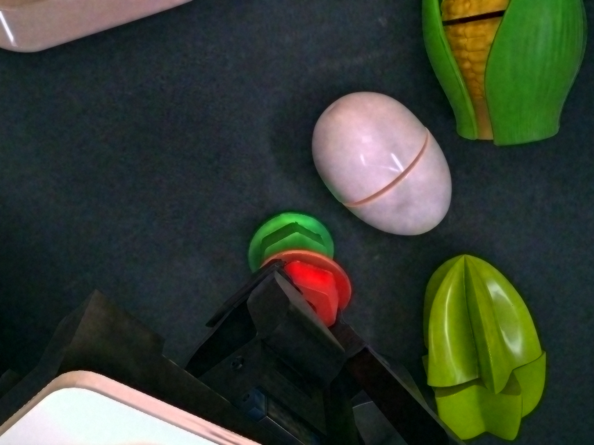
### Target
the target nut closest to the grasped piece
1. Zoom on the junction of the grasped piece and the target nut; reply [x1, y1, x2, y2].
[200, 180, 360, 340]
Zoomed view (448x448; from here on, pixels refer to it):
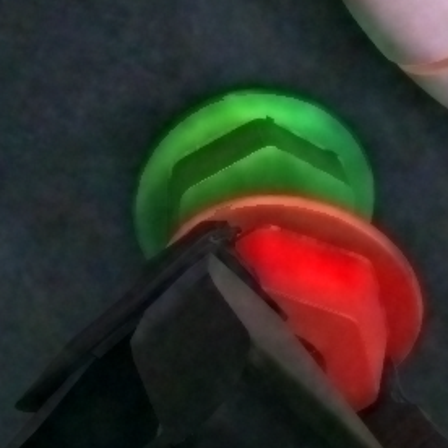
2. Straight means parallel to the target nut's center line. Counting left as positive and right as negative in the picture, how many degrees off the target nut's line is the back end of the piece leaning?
22°
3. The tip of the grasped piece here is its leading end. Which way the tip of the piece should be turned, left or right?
It should be turned to the left.
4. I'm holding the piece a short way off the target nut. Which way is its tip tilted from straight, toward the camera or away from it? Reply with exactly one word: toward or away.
toward
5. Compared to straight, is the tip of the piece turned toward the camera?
Yes
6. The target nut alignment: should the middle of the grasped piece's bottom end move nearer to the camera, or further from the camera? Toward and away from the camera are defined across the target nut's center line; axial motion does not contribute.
Nearer
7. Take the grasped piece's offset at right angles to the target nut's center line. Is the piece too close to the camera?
No.
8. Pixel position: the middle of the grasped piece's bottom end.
(289, 293)
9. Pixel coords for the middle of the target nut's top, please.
(266, 240)
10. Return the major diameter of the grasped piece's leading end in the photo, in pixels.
267
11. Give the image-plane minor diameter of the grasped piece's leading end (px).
192
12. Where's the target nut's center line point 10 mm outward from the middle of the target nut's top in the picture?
(278, 273)
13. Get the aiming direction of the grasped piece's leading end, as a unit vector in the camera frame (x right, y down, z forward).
[0.16, -0.60, 0.78]
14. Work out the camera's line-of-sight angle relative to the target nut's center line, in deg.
26
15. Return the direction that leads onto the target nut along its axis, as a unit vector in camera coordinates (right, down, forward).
[-0.15, -0.35, 0.92]
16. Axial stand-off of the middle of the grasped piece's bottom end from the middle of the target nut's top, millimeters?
10.6 mm
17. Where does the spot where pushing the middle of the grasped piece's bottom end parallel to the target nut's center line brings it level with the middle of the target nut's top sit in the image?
(277, 258)
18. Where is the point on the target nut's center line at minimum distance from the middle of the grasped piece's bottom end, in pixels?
(278, 275)
